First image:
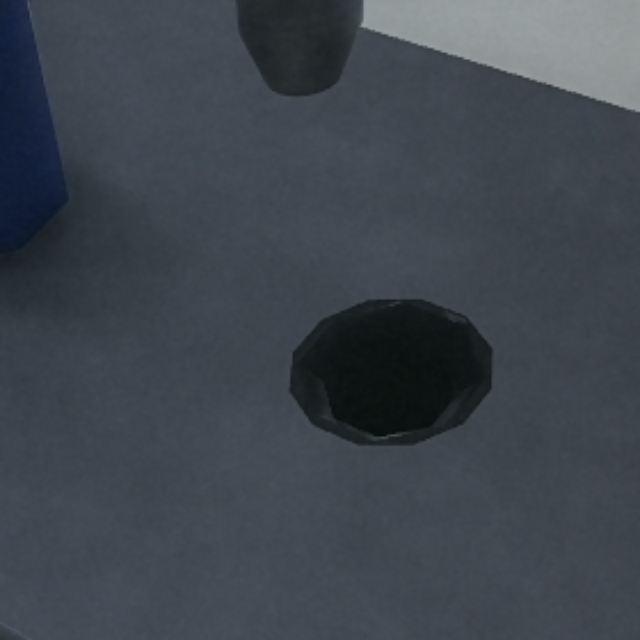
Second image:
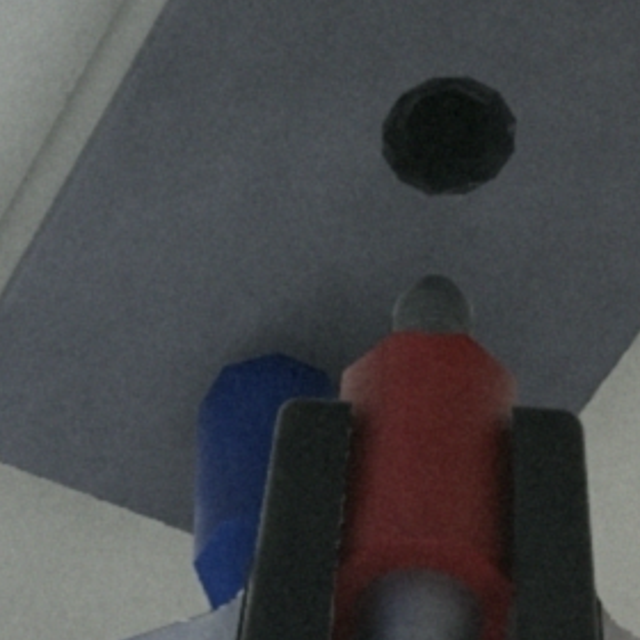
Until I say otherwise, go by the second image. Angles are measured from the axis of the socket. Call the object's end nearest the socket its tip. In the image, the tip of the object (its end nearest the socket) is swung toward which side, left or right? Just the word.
right
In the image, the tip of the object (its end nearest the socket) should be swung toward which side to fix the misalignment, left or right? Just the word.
left
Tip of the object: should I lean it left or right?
Left.
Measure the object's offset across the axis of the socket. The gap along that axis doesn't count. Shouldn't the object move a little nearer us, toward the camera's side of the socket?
Yes
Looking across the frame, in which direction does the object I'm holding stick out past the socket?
To the left.
